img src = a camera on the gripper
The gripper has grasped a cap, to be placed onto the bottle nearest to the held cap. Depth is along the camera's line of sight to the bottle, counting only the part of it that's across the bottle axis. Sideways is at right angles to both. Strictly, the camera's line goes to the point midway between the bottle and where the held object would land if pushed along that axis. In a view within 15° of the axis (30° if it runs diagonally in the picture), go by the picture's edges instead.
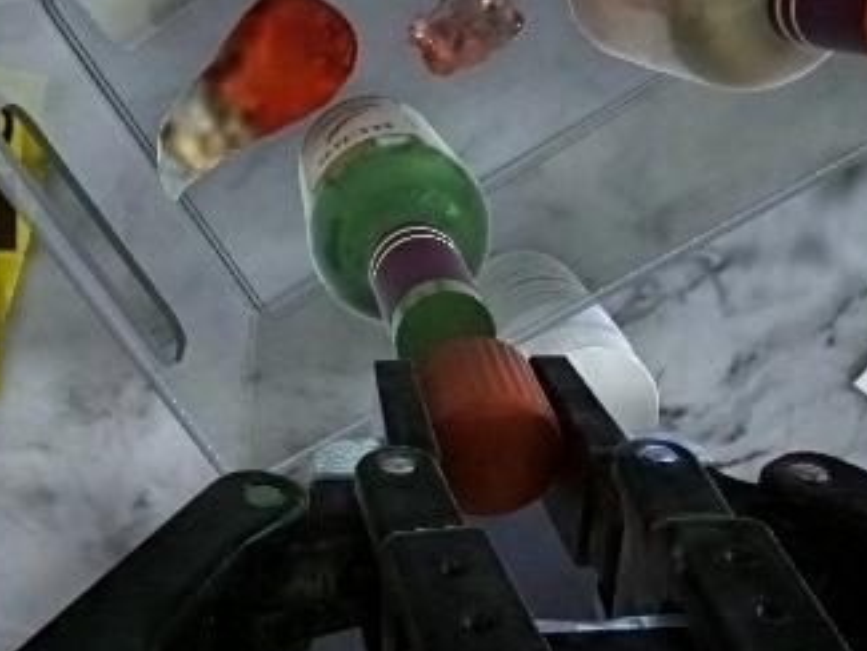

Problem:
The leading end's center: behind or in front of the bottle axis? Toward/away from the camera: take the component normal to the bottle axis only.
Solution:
Behind
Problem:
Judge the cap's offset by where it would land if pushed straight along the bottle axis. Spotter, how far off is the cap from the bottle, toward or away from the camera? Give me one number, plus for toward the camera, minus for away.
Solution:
-2.0 mm
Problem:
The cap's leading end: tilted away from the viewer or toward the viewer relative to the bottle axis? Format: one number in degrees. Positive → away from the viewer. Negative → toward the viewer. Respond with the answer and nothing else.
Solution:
-3
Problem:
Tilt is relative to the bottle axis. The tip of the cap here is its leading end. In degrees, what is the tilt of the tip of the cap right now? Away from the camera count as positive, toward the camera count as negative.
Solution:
-3°
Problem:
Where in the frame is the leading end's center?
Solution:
(469, 395)
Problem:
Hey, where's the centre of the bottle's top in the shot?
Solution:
(445, 339)
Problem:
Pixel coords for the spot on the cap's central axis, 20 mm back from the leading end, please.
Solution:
(491, 455)
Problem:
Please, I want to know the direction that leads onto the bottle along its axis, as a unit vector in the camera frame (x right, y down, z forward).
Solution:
[-0.07, -0.42, 0.90]
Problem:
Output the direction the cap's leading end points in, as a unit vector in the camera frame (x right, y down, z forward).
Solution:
[-0.06, -0.47, 0.88]
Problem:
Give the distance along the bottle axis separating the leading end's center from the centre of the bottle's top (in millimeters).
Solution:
22.2 mm
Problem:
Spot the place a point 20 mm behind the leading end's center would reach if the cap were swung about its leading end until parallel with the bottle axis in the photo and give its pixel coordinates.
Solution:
(493, 449)
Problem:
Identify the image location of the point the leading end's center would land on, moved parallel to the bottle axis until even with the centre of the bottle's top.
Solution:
(448, 347)
